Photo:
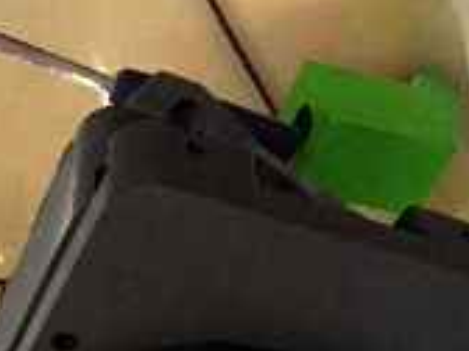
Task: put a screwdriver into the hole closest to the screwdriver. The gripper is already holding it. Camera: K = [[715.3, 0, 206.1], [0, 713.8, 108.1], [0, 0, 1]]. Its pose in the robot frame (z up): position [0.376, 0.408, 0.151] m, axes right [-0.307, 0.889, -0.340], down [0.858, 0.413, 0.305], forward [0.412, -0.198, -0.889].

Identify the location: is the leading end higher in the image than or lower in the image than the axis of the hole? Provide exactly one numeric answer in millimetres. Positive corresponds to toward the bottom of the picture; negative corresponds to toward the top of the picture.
6.2
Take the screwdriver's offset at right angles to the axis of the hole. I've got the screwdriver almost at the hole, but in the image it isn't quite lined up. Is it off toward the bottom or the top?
bottom
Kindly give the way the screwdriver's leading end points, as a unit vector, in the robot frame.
[0.11, 0.89, -0.45]
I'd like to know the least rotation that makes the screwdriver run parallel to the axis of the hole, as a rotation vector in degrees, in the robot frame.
[-3, 3, 6]
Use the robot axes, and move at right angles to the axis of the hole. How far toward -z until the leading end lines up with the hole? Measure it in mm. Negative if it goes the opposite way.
2.8
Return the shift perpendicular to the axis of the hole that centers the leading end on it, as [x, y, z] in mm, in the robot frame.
[-5.4, -1.6, -2.8]
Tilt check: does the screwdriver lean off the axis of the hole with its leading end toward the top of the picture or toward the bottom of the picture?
Down
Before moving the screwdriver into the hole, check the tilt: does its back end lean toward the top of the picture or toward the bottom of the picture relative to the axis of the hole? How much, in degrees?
Up, 7°
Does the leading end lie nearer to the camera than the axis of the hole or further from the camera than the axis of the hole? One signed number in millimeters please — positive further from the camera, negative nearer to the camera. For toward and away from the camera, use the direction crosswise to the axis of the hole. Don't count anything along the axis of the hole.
-0.5
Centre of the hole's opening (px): (301, 128)
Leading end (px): (292, 147)
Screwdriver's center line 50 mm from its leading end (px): (133, 90)
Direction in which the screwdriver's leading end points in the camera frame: [0.91, 0.33, 0.27]
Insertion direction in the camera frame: [0.94, 0.21, 0.26]
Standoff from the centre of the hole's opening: 1.6 mm
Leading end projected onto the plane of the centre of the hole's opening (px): (297, 148)
